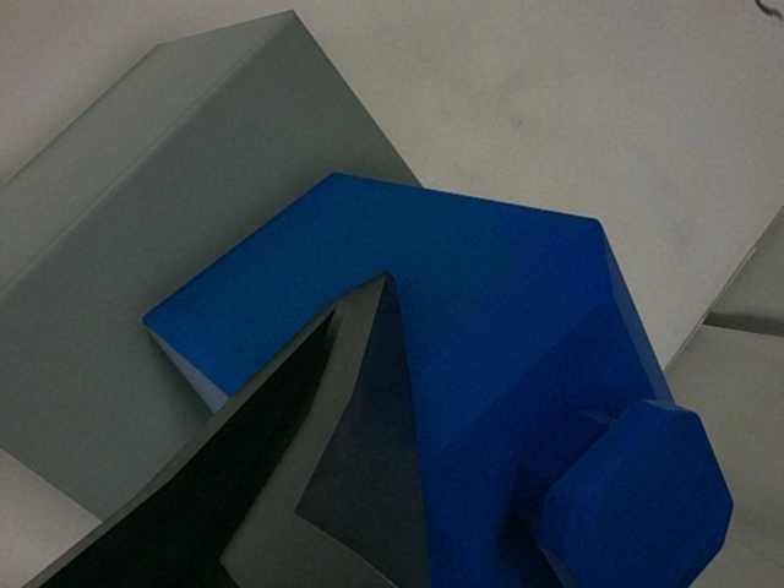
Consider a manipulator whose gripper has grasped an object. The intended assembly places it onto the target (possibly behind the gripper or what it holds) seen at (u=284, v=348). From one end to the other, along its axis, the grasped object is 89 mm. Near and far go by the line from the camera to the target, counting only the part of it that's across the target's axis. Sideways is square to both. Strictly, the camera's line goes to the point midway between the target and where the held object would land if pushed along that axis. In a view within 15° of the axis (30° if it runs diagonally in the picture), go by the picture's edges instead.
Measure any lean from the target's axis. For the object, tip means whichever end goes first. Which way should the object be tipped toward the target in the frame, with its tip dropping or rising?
dropping
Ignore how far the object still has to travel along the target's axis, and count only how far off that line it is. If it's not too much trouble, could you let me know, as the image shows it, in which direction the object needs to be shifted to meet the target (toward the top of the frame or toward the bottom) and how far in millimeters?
Toward the bottom of the frame, 4.5 mm
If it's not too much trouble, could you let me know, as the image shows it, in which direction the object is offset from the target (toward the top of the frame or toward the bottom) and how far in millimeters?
Toward the top of the frame, 4.5 mm
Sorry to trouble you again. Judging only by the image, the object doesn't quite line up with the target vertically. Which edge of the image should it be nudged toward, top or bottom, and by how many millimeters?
Bottom, 4.5 mm
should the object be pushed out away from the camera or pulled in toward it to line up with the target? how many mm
pulled in toward the camera, 1.1 mm
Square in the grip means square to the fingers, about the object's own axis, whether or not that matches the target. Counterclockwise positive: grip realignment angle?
+10°
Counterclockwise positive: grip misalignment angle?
-10°
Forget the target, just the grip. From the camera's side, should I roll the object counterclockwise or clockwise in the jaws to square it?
counterclockwise
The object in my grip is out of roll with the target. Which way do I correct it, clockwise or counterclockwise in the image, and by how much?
Counterclockwise, by 9°.
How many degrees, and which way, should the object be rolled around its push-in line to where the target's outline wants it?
9° counterclockwise.
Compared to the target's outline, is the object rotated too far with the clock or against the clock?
with
